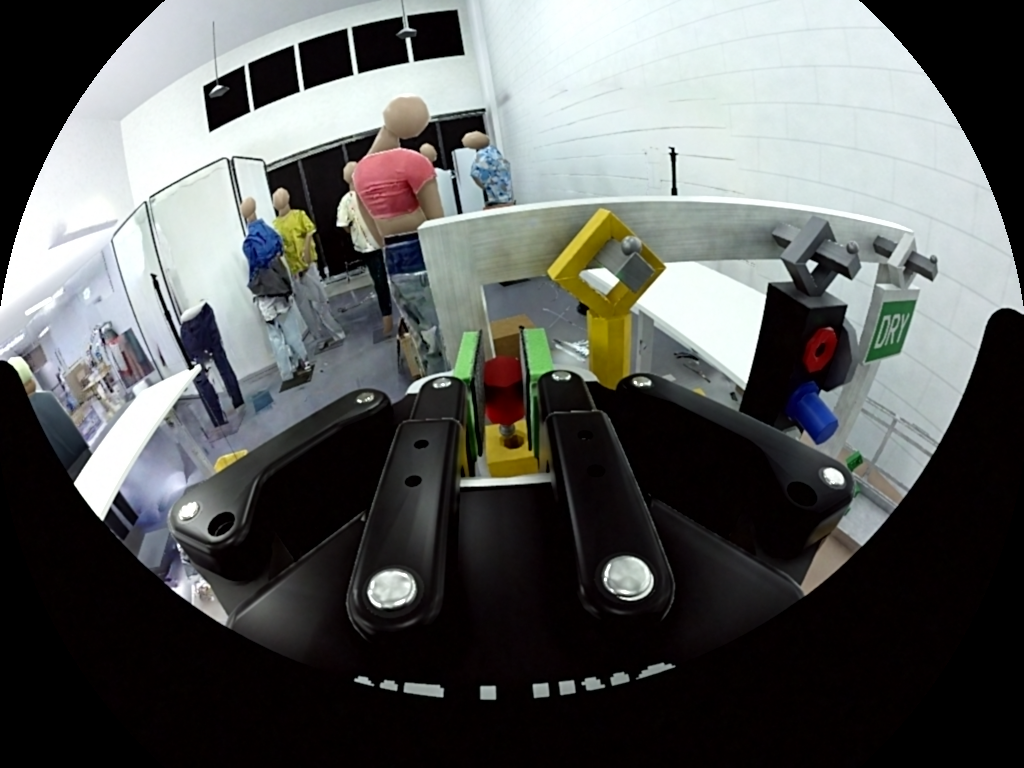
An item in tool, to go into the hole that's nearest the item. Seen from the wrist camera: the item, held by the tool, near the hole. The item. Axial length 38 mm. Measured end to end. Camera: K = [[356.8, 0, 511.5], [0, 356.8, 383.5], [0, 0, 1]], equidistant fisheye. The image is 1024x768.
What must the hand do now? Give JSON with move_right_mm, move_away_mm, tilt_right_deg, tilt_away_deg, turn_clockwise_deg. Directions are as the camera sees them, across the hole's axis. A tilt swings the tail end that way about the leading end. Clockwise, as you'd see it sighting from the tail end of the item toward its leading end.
{"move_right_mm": 2.0, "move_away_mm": 0.1, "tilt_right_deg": -4, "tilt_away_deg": 11, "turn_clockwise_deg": 0}
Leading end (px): [507, 435]
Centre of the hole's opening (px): [513, 439]
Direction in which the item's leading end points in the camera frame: [0.05, 0.71, 0.71]
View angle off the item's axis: 37°
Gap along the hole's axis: 2.8 mm
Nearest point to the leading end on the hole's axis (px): [512, 434]
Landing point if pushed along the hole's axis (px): [508, 440]
